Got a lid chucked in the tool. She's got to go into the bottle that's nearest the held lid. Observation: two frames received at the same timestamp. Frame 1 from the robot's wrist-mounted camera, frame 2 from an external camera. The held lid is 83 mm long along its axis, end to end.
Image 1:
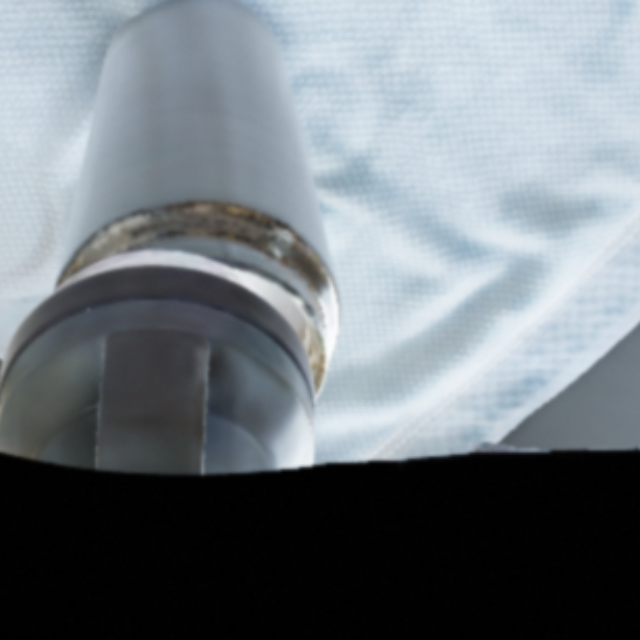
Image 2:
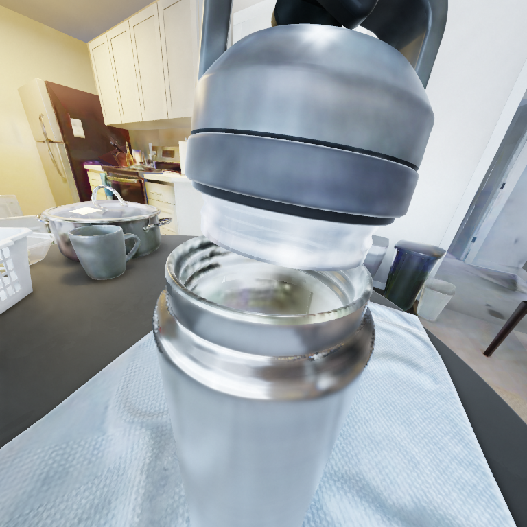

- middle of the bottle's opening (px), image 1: [196, 369]
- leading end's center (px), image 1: [158, 358]
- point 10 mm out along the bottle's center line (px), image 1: [196, 393]
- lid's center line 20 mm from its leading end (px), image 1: [156, 404]
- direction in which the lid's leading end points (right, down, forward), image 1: [0.02, -0.43, 0.90]
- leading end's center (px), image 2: [282, 235]
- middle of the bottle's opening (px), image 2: [269, 255]
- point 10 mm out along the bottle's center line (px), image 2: [272, 230]
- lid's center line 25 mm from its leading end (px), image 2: [294, 173]
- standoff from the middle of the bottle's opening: 5 mm
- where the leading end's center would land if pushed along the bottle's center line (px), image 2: [280, 245]
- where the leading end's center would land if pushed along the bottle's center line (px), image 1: [158, 346]
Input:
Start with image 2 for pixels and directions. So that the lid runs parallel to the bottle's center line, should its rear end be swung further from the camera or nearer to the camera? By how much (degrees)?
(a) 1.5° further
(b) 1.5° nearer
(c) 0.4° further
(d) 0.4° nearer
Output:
b
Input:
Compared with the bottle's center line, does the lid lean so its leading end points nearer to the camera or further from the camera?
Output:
nearer
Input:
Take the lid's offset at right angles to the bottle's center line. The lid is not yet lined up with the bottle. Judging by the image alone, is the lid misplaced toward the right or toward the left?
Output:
Toward the right
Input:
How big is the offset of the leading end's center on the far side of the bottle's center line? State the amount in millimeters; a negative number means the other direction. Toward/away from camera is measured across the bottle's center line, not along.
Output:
12
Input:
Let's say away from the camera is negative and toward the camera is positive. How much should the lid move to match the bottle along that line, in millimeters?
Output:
+12 mm
